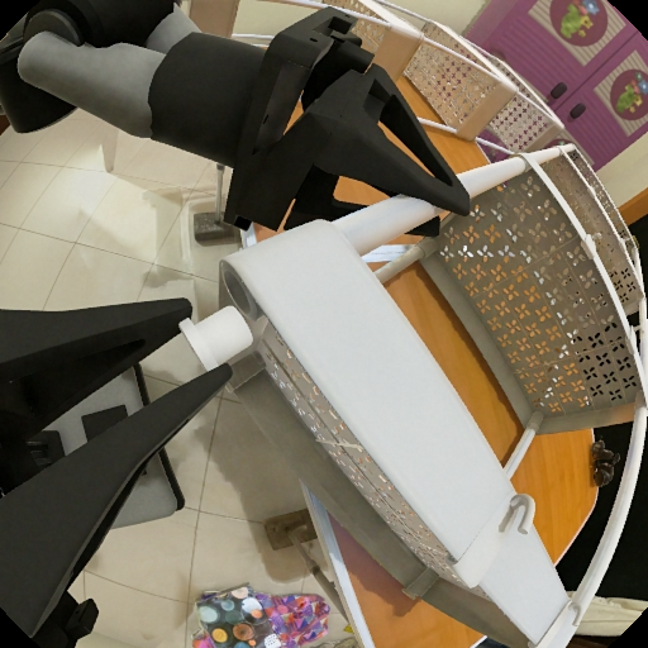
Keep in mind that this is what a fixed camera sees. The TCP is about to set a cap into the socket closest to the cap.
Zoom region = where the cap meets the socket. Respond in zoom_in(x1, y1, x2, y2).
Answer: zoom_in(160, 230, 340, 410)
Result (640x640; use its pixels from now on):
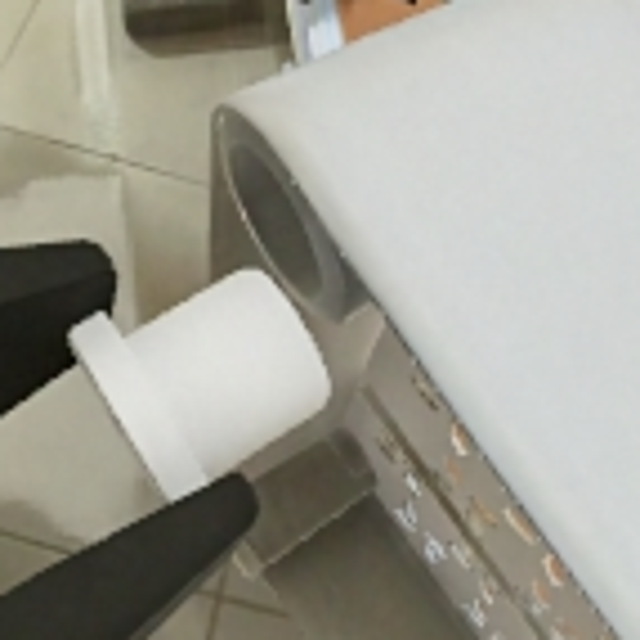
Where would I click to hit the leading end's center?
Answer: (290, 333)
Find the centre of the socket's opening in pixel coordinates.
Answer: (275, 222)
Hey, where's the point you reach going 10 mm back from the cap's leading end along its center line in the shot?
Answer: (186, 397)
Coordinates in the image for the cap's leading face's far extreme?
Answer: (275, 337)
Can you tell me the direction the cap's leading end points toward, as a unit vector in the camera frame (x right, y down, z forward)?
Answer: [0.75, -0.50, 0.42]
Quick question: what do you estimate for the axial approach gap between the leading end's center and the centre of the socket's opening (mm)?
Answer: 3
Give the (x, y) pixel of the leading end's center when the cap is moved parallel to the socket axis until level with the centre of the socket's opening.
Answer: (316, 317)
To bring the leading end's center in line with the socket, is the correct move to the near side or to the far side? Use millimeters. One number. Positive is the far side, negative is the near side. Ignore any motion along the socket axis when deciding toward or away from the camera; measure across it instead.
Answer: -3
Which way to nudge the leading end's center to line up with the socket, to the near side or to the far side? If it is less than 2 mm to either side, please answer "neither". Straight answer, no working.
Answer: near side
